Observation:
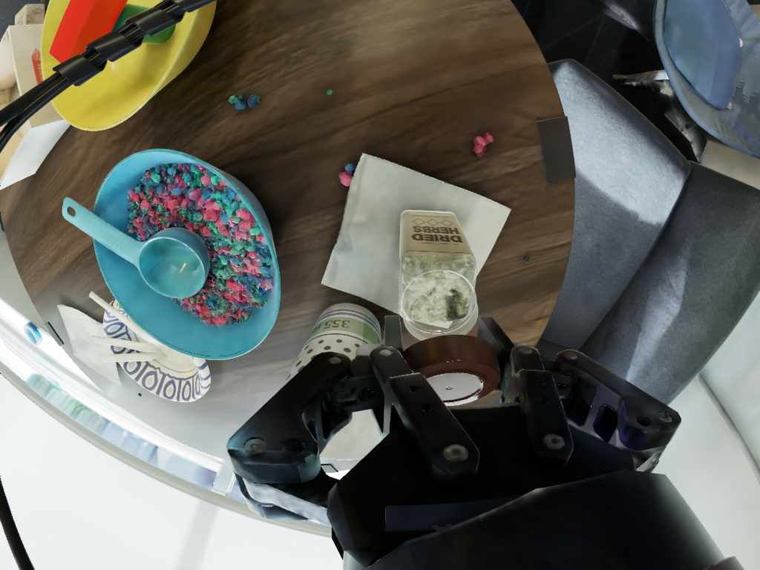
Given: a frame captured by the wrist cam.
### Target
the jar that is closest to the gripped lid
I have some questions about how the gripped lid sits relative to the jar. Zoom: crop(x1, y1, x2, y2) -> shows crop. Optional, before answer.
crop(360, 260, 570, 470)
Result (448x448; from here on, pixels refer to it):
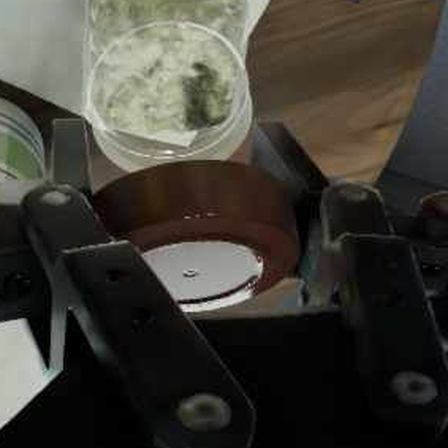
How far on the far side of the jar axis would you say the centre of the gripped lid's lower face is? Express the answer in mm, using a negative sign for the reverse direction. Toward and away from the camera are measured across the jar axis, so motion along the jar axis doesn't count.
6.9
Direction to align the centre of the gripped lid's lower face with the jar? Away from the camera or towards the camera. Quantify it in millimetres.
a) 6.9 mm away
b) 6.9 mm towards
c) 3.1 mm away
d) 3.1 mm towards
b
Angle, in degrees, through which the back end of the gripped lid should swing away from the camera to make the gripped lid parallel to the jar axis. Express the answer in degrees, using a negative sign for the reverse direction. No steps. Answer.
-15
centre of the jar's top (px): (172, 118)
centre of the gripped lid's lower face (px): (185, 219)
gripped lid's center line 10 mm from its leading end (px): (190, 262)
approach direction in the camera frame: [0.06, -0.51, 0.86]
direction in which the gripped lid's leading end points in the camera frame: [0.02, -0.72, 0.69]
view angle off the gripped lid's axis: 60°
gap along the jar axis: 26.4 mm
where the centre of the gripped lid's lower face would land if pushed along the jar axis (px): (174, 141)
